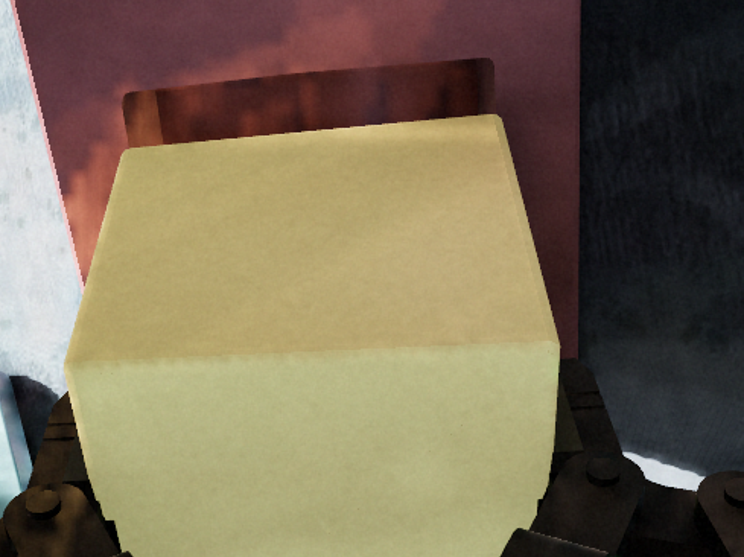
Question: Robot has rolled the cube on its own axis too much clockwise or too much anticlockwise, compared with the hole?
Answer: clockwise
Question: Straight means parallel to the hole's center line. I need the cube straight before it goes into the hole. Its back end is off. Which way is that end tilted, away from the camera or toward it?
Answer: Away from the camera.
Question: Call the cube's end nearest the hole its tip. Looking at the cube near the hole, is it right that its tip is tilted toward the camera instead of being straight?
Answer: Yes
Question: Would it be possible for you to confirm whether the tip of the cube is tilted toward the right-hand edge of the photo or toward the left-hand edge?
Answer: It is tilted toward the left-hand edge.
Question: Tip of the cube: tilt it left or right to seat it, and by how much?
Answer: Right by 1.8°
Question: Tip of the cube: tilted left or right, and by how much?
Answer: Left by 1.8°
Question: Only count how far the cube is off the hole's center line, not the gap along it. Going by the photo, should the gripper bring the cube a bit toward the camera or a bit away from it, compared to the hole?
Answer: A bit toward the camera, 6.3 mm.
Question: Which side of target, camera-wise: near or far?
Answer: Far.
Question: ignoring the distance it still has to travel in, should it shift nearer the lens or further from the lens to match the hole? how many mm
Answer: nearer the lens, 6.3 mm
